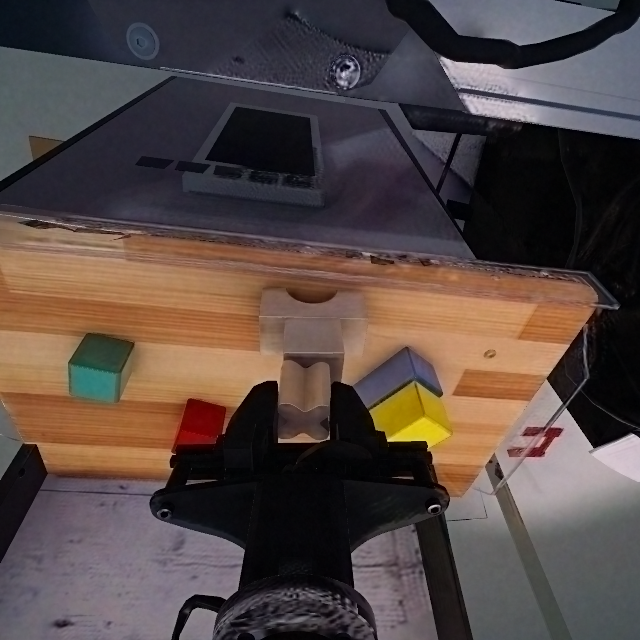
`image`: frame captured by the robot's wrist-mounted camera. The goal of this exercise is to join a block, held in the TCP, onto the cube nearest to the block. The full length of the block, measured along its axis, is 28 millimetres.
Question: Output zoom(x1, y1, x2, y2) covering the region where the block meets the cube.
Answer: zoom(220, 320, 370, 470)
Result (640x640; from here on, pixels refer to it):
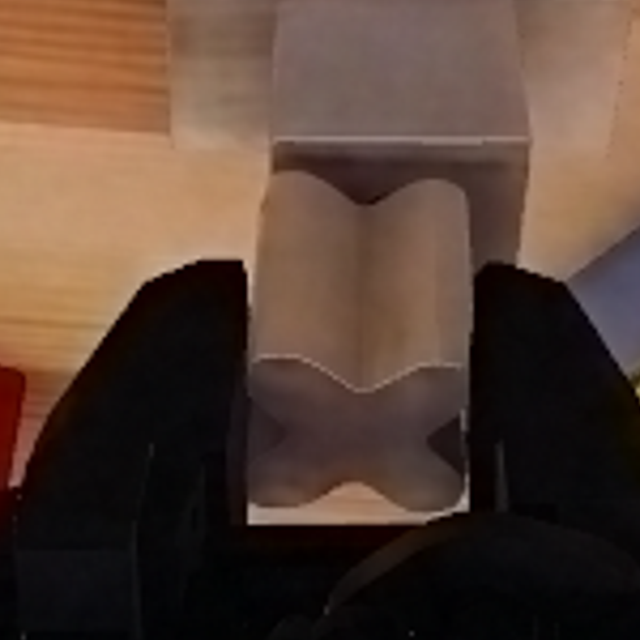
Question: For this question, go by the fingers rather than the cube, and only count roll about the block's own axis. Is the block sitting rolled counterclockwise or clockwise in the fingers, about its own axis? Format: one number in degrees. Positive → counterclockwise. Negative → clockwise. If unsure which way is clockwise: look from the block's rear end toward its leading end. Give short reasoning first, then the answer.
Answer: Across its leading end, its midline runs from (258, 246) to (462, 254)
Square in the fingers, that would run from (258, 251) to (462, 249)
So it's rolled about 4° clockwise
=> -4
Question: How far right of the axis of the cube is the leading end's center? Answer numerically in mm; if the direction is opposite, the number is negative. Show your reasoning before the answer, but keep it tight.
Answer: Leading end at (360, 250), cube at (397, 231)
Gap along the axis ≈ 3.3 mm
Pushed straight on, it lands at (360, 230)
Its miss has a component of 37.1 px left
Scale that way ≈ 8.41 px/mm
Offset = 37.1 / 8.41 = 4.4 mm
=> -4.4
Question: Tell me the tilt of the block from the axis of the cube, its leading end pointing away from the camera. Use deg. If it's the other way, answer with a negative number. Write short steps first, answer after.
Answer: If it were straight, the block would be seen about 47° from end-on
It's seen about 44° from end-on
Its rear end leans 47 - 44 = 3° toward the camera, so its leading end points away from the camera
=> 3
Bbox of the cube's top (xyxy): [268, 138, 536, 315]
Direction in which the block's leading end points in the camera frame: [-0.02, -0.59, 0.81]
